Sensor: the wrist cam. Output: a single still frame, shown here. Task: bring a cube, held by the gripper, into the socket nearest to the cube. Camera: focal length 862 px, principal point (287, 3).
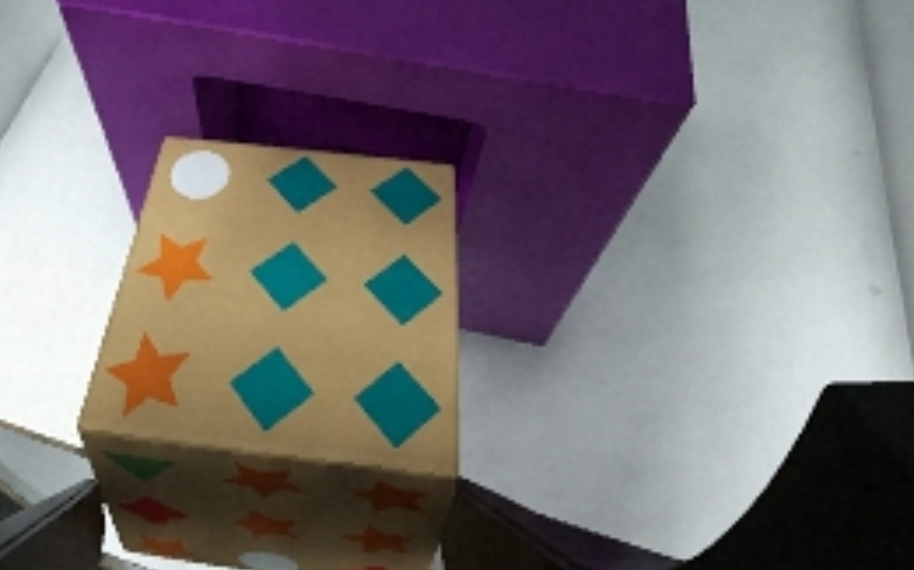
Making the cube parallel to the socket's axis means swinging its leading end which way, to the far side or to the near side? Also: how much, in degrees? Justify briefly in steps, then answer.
If it were straight, the cube would be seen about 66° from end-on
It's seen about 56° from end-on
Its back end leans 66 - 56 = 10° to the near side, so its leading end points to the far side
Final answer: near side, 10°
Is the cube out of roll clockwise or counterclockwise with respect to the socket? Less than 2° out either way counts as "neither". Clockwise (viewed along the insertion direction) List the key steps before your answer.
Across its leading end, its midline runs from (177, 215) to (438, 243)
Matched to the socket, that would run from (177, 214) to (438, 244)
So it's rolled about 0°
Final answer: neither
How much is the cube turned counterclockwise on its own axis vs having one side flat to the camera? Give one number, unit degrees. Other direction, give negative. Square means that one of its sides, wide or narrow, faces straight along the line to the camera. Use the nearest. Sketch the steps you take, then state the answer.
Across its leading end, its midline runs from (177, 215) to (438, 243)
Square to the camera, that would run from (177, 210) to (437, 248)
So it's rolled about 4° counterclockwise
Final answer: 4
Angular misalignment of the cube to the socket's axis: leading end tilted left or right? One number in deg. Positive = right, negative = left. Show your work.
Leading end at (306, 229)
50 mm back along its center line: (274, 473)
If it were straight, that would be at (249, 481)
The difference has a component of 21.9 px right
At about 5.67 px/mm, that's 21.9 / 5.67 = 3.9 mm
Its back end leans asin(3.9 / 50) = 4° that way, so its leading end points left
Final answer: -4
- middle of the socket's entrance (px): (333, 172)
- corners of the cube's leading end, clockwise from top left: (165, 130), (455, 159), (424, 312), (187, 284)
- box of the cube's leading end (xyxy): [165, 130, 455, 312]
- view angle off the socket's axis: 62°
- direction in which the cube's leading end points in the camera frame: [0.13, -0.65, 0.75]
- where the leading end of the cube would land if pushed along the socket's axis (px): (319, 167)
